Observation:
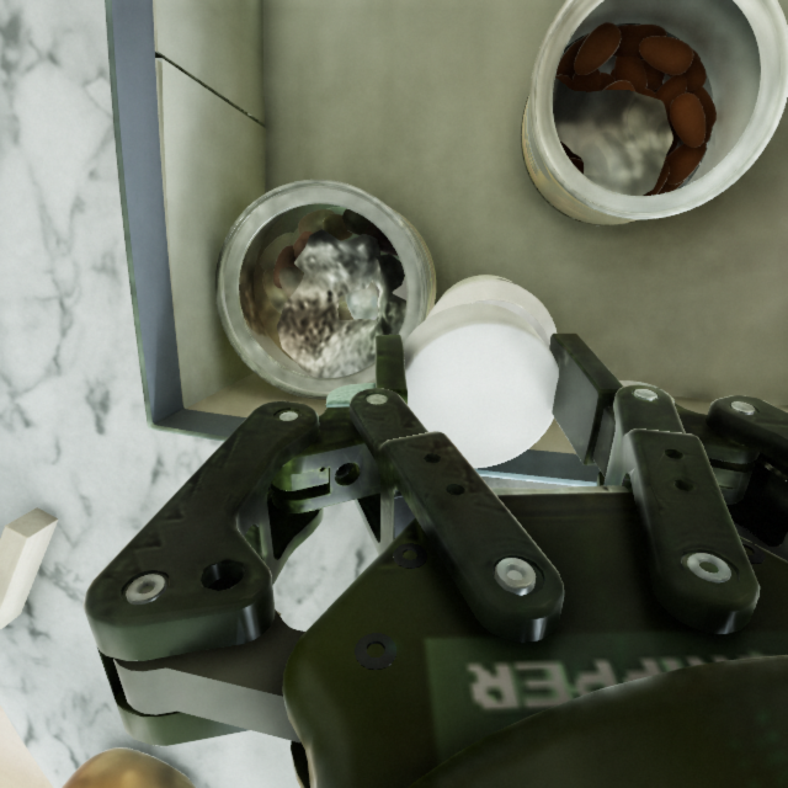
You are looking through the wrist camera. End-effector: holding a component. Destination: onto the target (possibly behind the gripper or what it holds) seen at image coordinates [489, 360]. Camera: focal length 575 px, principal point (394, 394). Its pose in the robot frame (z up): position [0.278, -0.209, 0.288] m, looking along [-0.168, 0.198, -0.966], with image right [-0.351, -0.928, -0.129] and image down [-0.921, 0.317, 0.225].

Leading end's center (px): (470, 376)
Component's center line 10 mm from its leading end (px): (475, 391)
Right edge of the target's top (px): (552, 362)
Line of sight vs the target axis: 10°
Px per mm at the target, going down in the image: 2.9

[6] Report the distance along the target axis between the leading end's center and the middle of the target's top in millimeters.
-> Can't tell exactly when looking along the axis: about 5 to 26 mm. A side view would help.
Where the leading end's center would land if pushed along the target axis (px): (470, 365)

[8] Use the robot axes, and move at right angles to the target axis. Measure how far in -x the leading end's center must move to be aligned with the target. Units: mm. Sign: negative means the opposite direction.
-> 0.6

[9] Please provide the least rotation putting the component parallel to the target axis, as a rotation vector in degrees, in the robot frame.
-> [-4, 16, 0]

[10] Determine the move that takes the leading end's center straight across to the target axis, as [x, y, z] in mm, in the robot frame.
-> [-0.6, -6.5, 0.0]

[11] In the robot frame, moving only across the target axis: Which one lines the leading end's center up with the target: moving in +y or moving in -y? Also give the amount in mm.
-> -y, 6.5 mm

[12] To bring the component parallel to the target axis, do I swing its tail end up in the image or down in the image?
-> Up

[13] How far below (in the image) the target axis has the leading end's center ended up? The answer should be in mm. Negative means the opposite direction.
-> 1.8

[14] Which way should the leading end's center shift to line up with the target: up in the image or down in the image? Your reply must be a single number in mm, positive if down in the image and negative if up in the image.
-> -1.8
